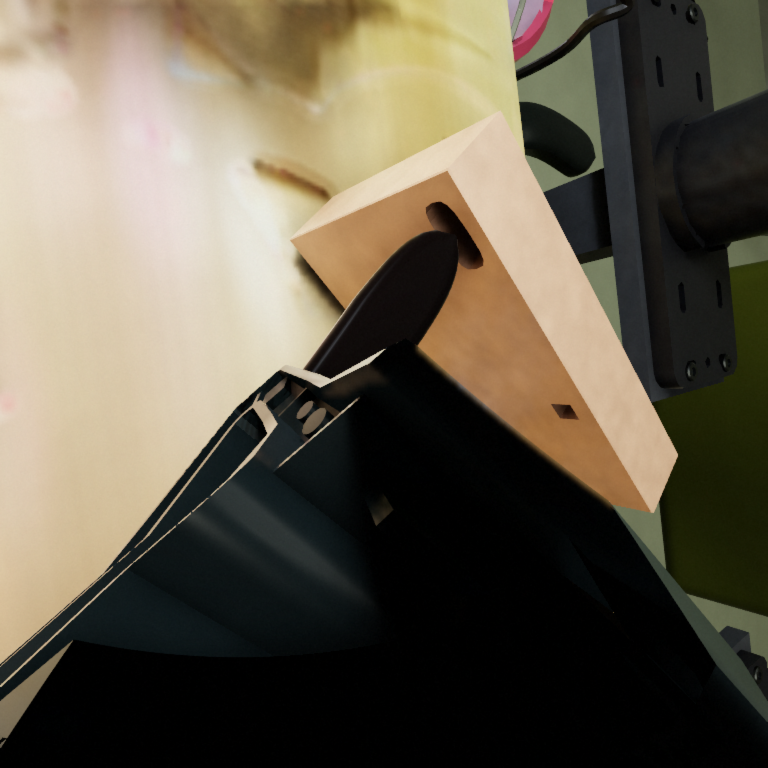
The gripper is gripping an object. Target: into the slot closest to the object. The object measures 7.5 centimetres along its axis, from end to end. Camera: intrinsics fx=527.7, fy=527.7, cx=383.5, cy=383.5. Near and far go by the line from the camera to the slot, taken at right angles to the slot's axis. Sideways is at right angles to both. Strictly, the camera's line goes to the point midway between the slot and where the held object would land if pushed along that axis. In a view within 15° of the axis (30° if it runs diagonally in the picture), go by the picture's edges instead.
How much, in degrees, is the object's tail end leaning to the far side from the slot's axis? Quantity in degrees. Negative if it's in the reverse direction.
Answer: 2.6
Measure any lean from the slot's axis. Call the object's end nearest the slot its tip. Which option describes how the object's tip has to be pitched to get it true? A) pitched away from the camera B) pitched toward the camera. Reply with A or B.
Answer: A
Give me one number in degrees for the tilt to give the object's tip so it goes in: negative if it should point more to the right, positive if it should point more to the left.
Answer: -1.8°
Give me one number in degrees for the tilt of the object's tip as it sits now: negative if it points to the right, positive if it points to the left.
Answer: +1.8°
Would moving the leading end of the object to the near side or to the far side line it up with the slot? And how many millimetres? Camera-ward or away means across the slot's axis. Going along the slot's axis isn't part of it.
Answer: Far side, 5.5 mm
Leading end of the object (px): (447, 239)
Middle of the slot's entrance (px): (454, 237)
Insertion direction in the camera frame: [0.56, -0.72, 0.41]
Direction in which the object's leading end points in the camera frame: [0.55, -0.75, 0.37]
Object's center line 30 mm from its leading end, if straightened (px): (365, 338)
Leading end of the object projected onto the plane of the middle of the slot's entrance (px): (463, 221)
